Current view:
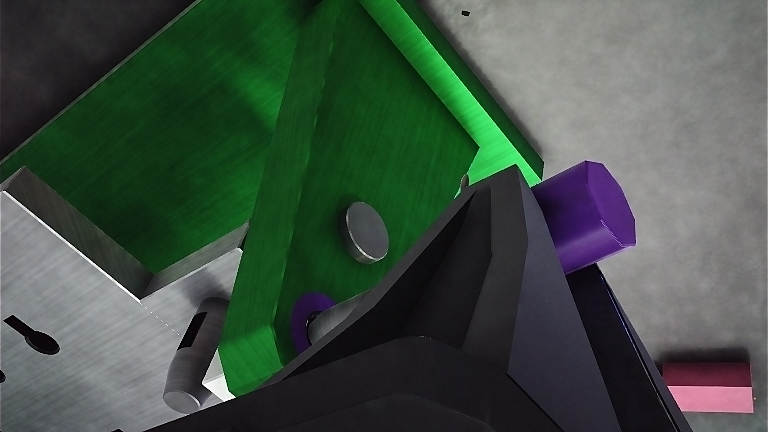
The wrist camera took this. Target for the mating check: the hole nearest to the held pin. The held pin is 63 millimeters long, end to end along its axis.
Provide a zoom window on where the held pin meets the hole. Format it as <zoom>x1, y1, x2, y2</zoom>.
<zoom>250, 280, 350, 380</zoom>
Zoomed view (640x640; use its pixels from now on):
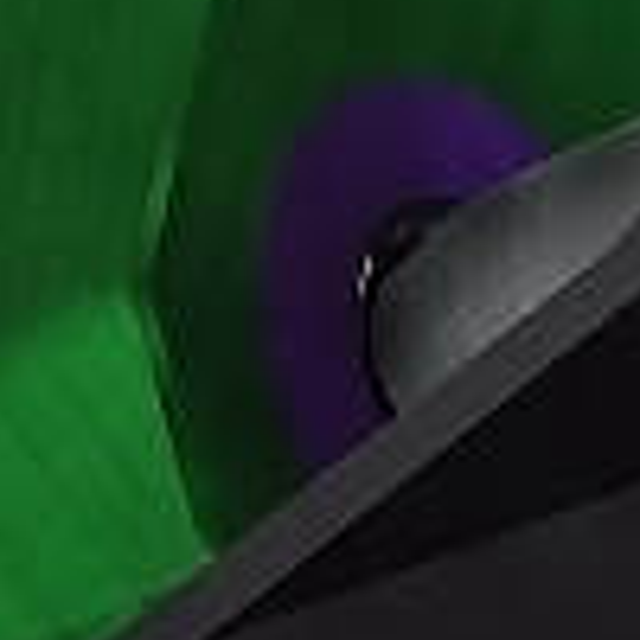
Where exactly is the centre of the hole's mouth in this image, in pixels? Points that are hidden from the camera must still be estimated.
(471, 357)
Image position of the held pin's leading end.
(436, 363)
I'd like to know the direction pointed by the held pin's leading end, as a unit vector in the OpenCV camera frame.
[-0.75, 0.40, 0.54]
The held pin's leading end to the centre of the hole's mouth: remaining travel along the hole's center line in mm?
3 mm
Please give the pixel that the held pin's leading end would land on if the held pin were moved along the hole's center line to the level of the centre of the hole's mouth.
(375, 390)
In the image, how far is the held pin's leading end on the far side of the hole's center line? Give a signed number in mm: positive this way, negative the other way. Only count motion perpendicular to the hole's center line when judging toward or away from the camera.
-5
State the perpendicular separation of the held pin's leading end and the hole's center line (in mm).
5 mm
